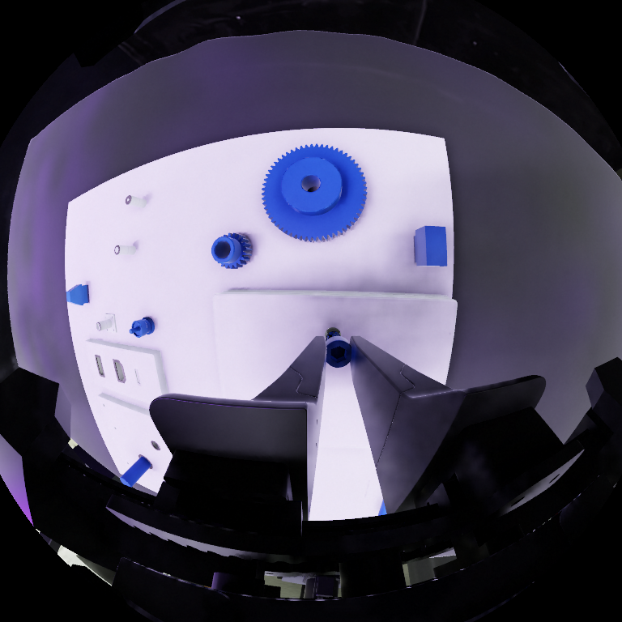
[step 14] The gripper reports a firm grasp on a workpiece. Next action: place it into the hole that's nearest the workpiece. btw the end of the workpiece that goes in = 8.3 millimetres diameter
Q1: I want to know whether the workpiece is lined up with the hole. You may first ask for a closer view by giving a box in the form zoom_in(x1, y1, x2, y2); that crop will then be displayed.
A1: zoom_in(280, 280, 380, 380)
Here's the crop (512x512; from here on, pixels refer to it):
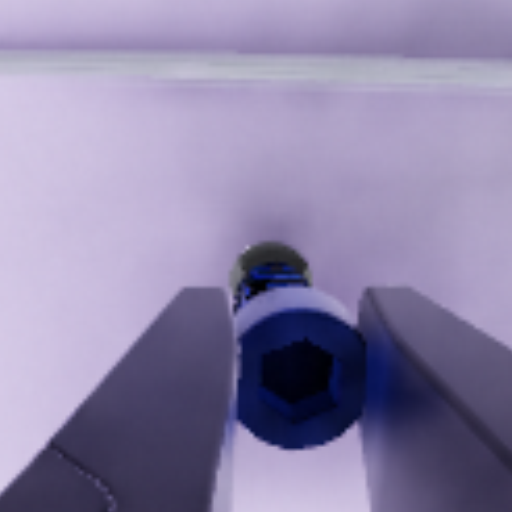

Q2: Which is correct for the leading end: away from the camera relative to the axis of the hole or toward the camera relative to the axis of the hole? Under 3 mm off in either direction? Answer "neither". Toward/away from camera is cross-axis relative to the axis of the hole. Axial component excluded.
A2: neither

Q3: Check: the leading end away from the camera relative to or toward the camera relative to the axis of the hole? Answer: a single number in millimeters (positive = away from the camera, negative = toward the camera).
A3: 0

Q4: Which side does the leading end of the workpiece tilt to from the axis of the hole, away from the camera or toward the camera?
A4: Away

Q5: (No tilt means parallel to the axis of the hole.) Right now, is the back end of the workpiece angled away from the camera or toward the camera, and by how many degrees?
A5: Toward the camera, 2.0 degrees

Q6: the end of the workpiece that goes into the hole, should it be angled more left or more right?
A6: right
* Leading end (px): [273, 298]
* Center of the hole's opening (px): [270, 282]
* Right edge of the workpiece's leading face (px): [311, 301]
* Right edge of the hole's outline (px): [311, 286]
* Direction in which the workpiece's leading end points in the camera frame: [0.02, -0.14, 0.99]
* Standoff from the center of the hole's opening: 6 mm
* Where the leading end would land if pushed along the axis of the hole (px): [274, 283]
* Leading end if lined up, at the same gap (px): [269, 296]
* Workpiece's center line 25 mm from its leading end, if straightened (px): [264, 377]
